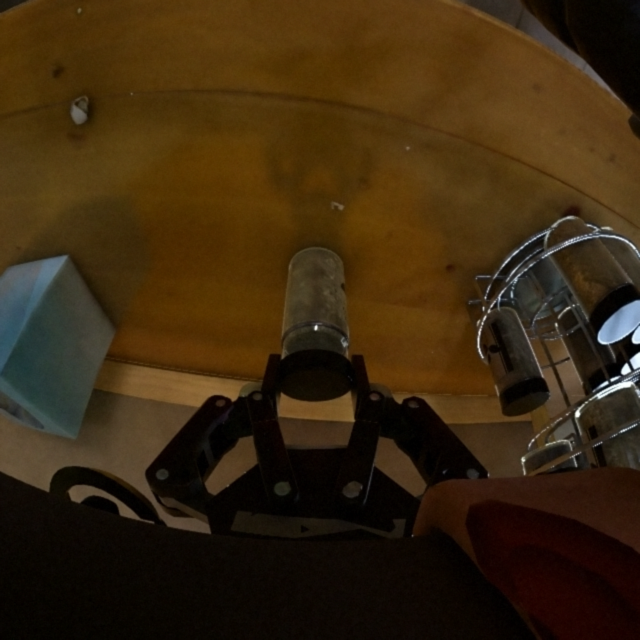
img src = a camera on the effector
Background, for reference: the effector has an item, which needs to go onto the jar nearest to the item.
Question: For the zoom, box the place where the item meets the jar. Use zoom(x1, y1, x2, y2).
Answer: zoom(250, 280, 390, 420)
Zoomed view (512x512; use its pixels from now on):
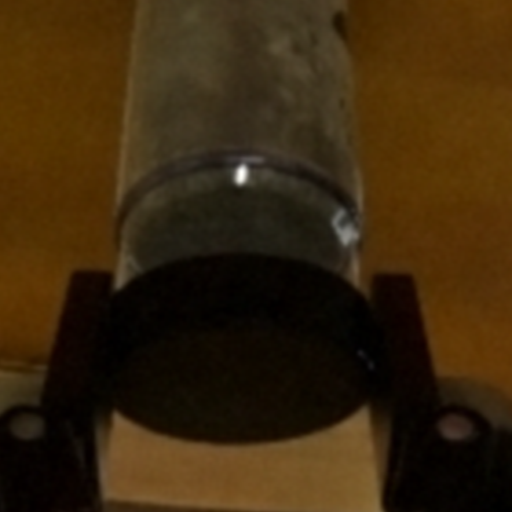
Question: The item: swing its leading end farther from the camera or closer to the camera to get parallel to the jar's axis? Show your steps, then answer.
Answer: Leading end at [237, 324]
10 mm back along its center line: [238, 378]
If it were straight, that would be at [236, 376]
The difference has a component of 1.9 px farther from the camera
At about 3.14 px/mm, that's 1.9 / 3.14 = 0.6 mm
Its rear end leans asin(0.6 / 10) = 3° that way, so its leading end points closer to the camera
Answer: farther
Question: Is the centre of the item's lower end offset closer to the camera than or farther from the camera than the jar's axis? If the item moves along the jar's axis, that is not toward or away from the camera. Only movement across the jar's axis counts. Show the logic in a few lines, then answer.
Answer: Leading end at [237, 324], jar at [237, 294]
Gap along the axis ≈ 4.4 mm
Pushed straight on, it lands at [237, 302]
Its miss has a component of 8.0 px farther from the camera
Scale that way ≈ 3.37 px/mm
Offset = 8.0 / 3.37 = 2.4 mm
Answer: farther
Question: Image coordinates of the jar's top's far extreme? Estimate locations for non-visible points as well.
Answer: [236, 357]
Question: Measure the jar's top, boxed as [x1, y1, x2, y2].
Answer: [116, 220, 358, 356]
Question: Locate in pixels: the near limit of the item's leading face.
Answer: [238, 251]
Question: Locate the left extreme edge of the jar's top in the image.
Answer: [116, 292]
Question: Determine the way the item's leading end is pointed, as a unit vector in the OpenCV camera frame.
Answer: [-0.02, -0.79, 0.61]
